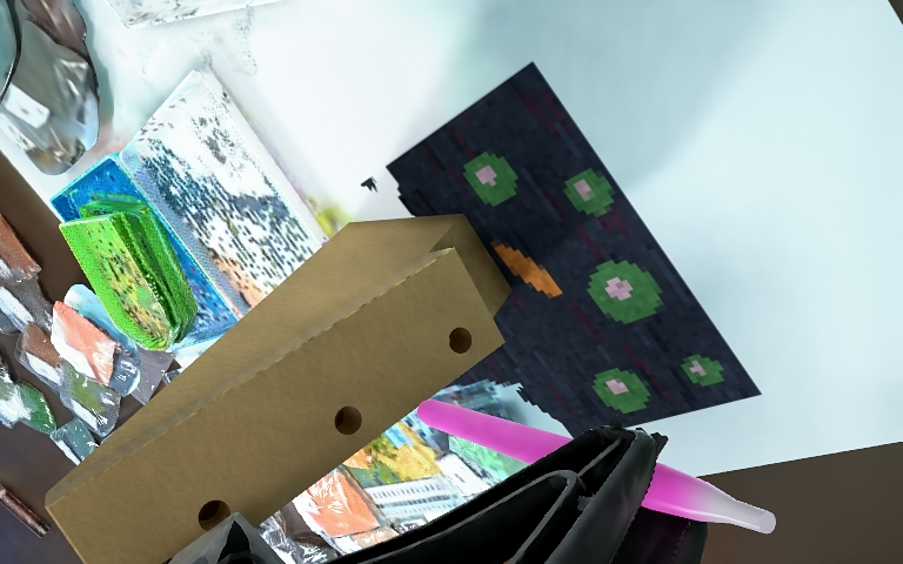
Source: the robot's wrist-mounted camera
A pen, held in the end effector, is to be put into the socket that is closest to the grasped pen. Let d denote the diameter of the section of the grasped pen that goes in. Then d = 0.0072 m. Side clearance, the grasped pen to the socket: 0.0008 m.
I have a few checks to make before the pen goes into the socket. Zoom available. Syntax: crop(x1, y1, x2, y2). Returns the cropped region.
crop(200, 280, 440, 520)
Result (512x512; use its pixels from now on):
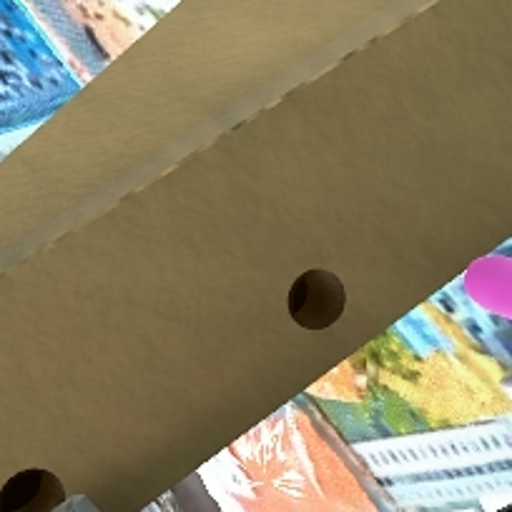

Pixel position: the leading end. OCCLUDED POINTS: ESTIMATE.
(485, 279)

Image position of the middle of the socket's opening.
(316, 299)

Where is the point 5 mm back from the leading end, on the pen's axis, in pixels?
(499, 284)

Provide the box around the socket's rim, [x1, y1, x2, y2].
[287, 268, 345, 330]

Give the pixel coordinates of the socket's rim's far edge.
(344, 304)

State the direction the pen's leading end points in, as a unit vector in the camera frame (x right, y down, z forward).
[-0.39, 0.04, 0.92]

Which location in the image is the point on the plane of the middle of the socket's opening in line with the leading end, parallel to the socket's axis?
(391, 263)

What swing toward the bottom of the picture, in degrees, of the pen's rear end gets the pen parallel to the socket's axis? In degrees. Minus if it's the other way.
-3

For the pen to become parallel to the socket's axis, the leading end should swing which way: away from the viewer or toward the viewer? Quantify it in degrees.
toward, 4°

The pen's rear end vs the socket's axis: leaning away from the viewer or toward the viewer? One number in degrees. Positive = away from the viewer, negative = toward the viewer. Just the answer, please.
-4

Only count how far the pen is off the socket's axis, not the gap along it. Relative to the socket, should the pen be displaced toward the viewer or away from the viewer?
Toward the viewer
